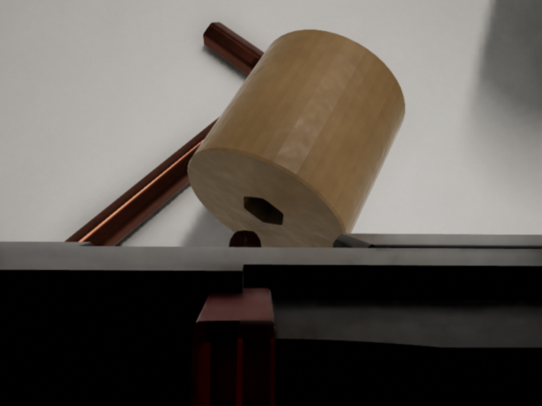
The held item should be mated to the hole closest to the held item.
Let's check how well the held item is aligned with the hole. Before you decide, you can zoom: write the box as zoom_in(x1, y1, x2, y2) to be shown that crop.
zoom_in(190, 180, 290, 280)
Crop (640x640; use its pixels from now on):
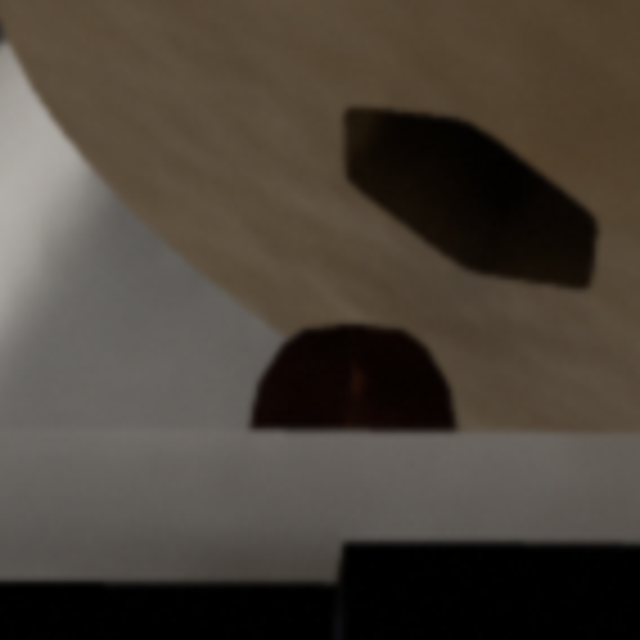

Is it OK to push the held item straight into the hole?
No. Swing the held item's back end 28° left and 10° closer to the camera, pivoting on its leading end. Shift the held item 1.1 mm right and 4.1 mm closer to the camera. Then slide it straight in.
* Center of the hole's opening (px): (468, 199)
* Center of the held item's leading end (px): (355, 335)
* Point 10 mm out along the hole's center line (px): (345, 412)
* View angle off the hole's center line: 64°
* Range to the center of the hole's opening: 12.8 cm
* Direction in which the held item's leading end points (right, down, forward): [0.01, -0.96, 0.26]
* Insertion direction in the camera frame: [0.44, -0.77, 0.46]
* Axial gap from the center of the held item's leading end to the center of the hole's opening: 5.4 mm
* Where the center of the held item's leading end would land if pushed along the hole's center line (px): (420, 224)
